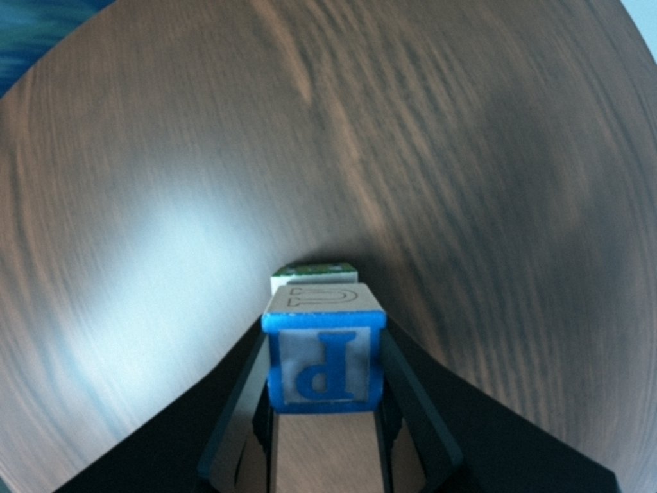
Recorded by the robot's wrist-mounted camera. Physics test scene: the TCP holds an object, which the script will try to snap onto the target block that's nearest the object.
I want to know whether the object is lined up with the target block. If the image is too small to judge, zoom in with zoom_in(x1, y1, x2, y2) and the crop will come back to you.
zoom_in(190, 240, 370, 420)
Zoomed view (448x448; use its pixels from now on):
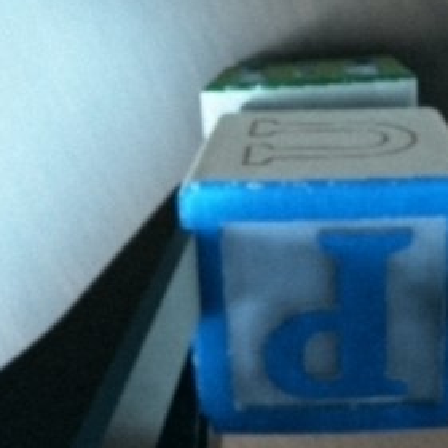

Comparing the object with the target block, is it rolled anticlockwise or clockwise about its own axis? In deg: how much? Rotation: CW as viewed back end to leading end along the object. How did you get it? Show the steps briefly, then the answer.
Across its leading end, its midline runs from (220, 216) to (438, 210)
Matched to the target block, that would run from (220, 221) to (438, 206)
So it's rolled about 3° clockwise
Final answer: Clockwise, 3 degrees

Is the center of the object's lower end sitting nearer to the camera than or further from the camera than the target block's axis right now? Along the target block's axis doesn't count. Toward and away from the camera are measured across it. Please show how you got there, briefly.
Leading end at (329, 214), target block at (315, 187)
Gap along the axis ≈ 2.8 mm
Pushed straight on, it lands at (329, 209)
Its miss has a component of 22.7 px further from the camera
Scale that way ≈ 6.77 px/mm
Offset = 22.7 / 6.77 = 3.4 mm
Final answer: Further

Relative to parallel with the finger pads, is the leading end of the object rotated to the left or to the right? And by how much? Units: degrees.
0 degrees

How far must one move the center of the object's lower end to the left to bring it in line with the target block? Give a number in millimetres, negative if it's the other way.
1.8

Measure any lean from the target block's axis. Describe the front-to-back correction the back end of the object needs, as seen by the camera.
Leaning toward the camera
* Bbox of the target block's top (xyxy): [199, 72, 425, 293]
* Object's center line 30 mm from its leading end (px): (336, 319)
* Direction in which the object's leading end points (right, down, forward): [-0.04, -0.11, 0.99]
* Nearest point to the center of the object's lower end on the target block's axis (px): (315, 192)
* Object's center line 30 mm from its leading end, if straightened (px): (337, 298)
